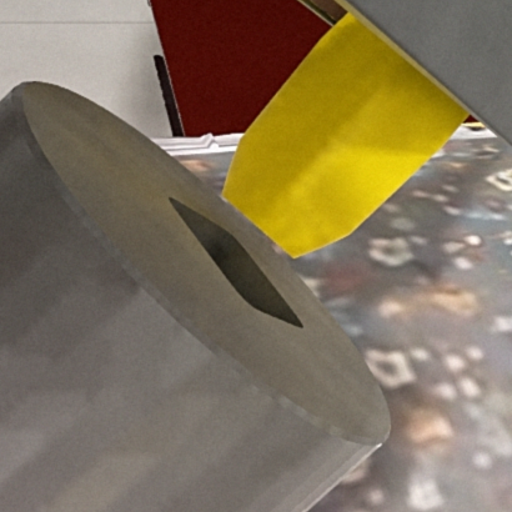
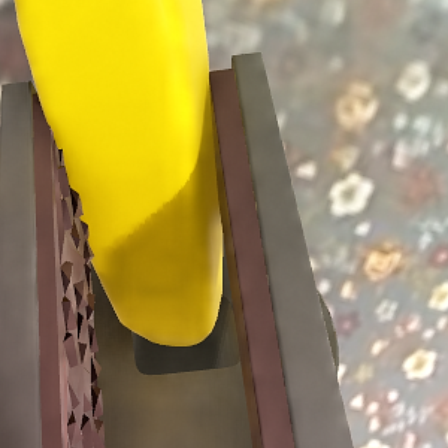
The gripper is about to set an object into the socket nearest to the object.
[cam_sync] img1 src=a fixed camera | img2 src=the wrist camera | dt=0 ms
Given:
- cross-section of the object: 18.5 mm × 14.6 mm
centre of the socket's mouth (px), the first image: (239, 265)
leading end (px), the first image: (257, 227)
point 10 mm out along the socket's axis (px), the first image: (296, 212)
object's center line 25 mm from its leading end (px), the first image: (386, 88)
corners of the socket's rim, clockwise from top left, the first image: (160, 190), (233, 234), (309, 331), (247, 305)
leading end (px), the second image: (175, 322)
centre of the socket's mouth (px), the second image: (185, 333)
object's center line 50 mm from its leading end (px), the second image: (127, 83)
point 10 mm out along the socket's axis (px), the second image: (188, 304)
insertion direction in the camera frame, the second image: [-0.07, 0.58, 0.81]
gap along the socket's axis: 5.0 mm
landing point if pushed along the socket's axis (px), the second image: (174, 336)
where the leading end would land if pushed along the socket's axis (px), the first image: (229, 253)
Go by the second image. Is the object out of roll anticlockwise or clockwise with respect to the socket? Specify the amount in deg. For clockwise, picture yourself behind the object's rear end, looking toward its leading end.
clockwise, 19 deg
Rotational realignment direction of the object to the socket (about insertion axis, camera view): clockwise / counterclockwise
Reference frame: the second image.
counterclockwise
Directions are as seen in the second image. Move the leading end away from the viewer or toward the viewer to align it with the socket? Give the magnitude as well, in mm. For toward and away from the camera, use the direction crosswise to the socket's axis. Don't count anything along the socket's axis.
away, 0.8 mm
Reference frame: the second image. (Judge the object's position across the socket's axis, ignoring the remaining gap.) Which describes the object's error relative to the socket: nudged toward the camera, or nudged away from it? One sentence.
It's nudged toward the camera.
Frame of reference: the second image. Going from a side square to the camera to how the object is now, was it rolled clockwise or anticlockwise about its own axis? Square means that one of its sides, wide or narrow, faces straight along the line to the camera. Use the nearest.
clockwise
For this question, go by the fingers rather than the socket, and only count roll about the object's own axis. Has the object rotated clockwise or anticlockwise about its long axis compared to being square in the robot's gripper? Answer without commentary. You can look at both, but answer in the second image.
clockwise
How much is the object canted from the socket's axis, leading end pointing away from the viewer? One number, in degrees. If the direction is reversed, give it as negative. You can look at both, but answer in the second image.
-3
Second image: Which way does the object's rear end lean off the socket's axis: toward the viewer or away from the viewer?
away
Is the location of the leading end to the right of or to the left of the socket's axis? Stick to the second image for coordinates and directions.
left
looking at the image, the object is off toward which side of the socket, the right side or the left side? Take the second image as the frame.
the left side
